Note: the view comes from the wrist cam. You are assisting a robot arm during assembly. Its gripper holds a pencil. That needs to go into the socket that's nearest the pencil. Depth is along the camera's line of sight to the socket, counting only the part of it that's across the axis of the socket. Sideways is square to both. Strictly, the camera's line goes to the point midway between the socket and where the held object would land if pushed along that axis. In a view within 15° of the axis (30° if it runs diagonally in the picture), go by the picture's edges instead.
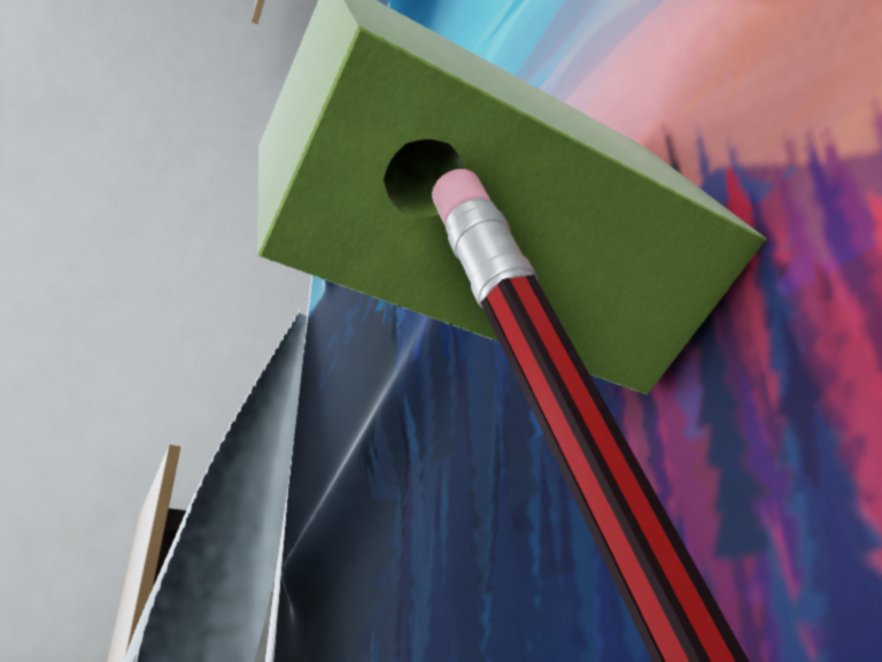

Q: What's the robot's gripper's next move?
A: Swing the pencil's back end 19 deg nearer to the camera, pivoting on its leading end. Shift the pencil 3.0 mm to the left and 2.7 mm nearer to the camera. Then push it straight in.
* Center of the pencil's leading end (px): [454, 186]
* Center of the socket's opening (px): [425, 179]
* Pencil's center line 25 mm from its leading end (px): [520, 314]
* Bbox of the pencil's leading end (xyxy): [430, 166, 477, 206]
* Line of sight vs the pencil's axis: 44 deg
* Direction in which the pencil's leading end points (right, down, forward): [-0.31, -0.74, 0.59]

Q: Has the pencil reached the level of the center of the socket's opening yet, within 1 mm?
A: Yes
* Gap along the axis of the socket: 1.0 mm
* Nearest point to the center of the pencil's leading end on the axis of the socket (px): [427, 181]
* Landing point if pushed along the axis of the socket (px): [452, 184]
